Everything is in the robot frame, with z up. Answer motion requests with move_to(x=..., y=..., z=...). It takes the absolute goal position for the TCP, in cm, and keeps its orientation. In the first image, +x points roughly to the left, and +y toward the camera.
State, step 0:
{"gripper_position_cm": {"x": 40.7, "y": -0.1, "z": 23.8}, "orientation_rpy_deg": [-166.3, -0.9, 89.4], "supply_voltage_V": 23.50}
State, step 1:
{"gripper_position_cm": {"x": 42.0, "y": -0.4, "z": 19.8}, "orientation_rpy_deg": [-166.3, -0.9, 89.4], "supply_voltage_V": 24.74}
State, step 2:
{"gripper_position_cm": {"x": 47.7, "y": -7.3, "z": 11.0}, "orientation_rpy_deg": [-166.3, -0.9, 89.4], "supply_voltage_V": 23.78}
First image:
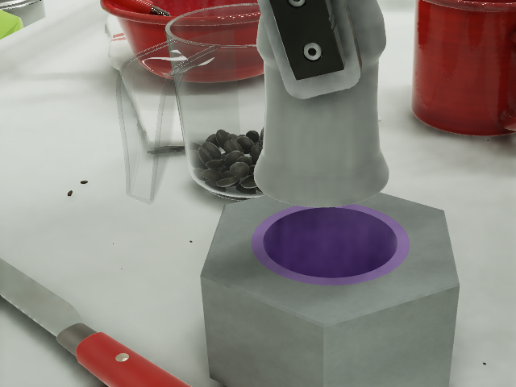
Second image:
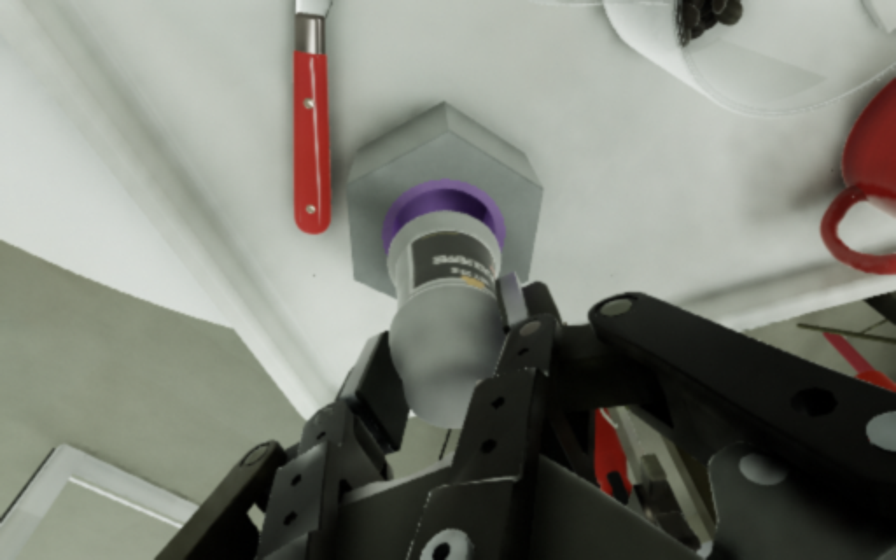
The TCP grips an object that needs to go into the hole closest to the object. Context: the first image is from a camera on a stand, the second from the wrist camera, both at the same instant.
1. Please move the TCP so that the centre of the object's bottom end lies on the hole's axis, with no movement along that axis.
move_to(x=47.4, y=-7.2, z=11.0)
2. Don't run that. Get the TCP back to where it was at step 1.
move_to(x=42.0, y=-0.4, z=19.8)
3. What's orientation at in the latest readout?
[-166.3, -0.9, 89.4]
